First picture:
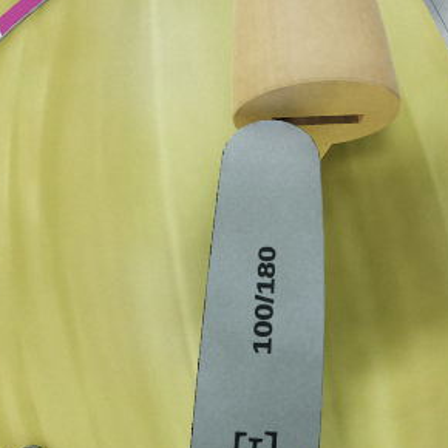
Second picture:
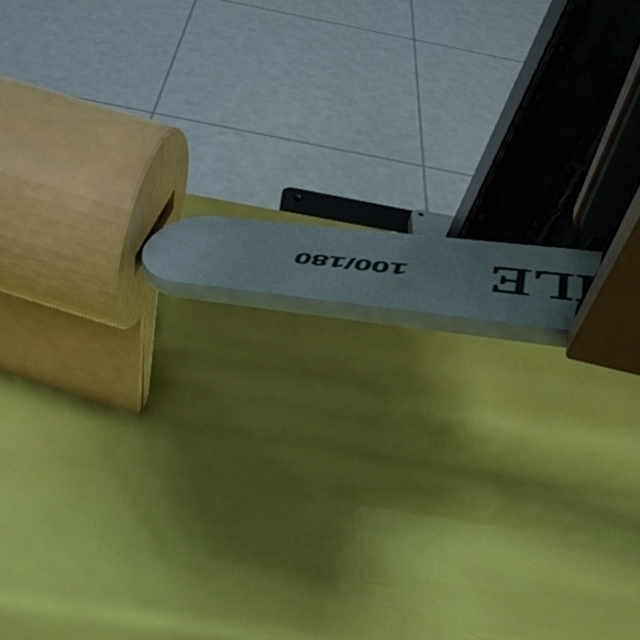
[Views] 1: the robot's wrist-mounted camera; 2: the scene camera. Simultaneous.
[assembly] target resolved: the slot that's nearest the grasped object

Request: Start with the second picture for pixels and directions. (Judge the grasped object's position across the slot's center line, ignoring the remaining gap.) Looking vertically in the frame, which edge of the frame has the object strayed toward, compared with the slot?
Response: The bottom edge

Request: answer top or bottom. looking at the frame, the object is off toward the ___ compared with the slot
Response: bottom

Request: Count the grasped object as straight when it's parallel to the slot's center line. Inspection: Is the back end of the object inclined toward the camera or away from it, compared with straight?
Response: The back end is inclined 13° toward the camera.

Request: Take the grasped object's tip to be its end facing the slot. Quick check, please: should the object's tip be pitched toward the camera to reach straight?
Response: Yes

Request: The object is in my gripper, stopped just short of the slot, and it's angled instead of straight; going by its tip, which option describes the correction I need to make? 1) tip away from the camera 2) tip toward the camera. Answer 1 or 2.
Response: 2

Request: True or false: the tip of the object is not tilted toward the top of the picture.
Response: True

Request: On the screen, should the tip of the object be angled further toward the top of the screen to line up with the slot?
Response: Yes

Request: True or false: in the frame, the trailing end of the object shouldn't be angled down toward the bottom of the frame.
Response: False

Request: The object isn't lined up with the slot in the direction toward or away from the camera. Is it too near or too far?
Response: Too near
